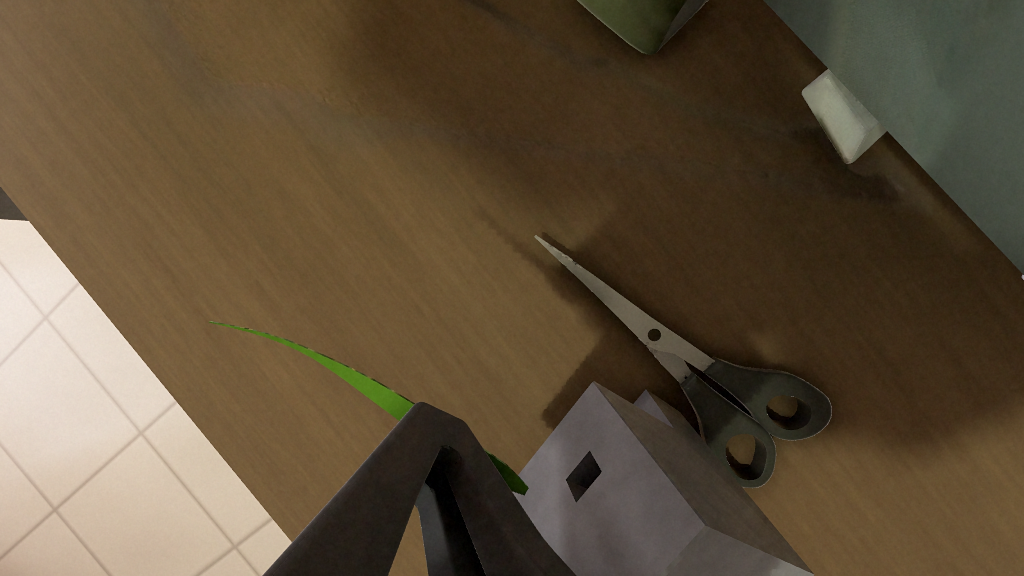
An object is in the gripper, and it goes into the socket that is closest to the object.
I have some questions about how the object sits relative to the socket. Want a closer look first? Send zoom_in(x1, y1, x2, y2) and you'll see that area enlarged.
zoom_in(440, 386, 630, 576)
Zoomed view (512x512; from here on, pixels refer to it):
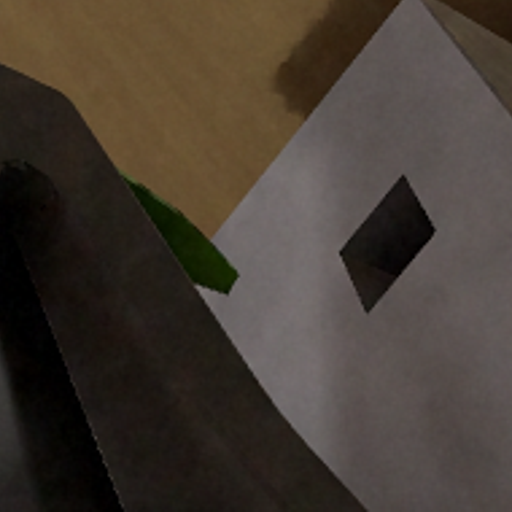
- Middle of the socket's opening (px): (385, 242)
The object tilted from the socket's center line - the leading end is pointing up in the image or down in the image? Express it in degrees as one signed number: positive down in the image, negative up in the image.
+9
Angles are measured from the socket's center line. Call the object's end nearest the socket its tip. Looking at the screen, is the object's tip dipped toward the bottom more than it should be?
Yes
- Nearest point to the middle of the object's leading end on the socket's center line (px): (262, 187)
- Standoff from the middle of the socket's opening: 17 mm
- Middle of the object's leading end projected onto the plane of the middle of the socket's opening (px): (361, 331)
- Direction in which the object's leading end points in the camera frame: [0.82, 0.57, 0.09]
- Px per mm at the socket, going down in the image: 10.5
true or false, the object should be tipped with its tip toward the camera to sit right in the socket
false
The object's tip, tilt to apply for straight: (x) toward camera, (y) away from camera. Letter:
y
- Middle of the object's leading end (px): (231, 280)
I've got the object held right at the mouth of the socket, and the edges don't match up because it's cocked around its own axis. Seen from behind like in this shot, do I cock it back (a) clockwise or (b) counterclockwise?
a
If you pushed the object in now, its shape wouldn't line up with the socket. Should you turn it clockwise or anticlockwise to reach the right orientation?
Turn it clockwise.
